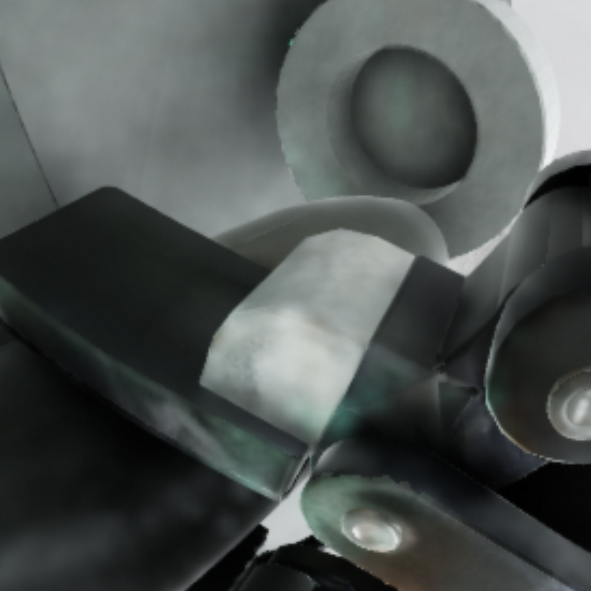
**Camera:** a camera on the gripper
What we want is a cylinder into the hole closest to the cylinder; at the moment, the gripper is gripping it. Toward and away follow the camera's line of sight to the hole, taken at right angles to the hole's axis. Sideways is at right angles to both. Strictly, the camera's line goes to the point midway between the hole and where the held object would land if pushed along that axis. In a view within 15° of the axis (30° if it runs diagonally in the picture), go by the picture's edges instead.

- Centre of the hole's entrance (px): [397, 127]
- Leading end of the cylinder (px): [398, 251]
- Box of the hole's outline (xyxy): [326, 44, 477, 205]
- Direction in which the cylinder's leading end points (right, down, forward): [0.55, -0.16, 0.82]
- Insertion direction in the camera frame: [0.53, -0.26, 0.80]
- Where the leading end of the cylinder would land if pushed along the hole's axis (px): [408, 240]
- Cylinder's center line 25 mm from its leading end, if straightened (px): [345, 303]

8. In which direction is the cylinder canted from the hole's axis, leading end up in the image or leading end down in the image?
Down

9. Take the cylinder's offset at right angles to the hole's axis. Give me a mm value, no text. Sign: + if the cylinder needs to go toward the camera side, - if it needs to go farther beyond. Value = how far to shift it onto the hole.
16.5

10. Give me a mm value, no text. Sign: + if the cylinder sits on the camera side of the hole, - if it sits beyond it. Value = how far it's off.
-16.5

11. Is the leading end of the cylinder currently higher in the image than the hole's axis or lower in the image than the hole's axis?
Lower

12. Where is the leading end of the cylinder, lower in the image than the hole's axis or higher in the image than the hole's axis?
Lower
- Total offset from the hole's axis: 27.4 mm
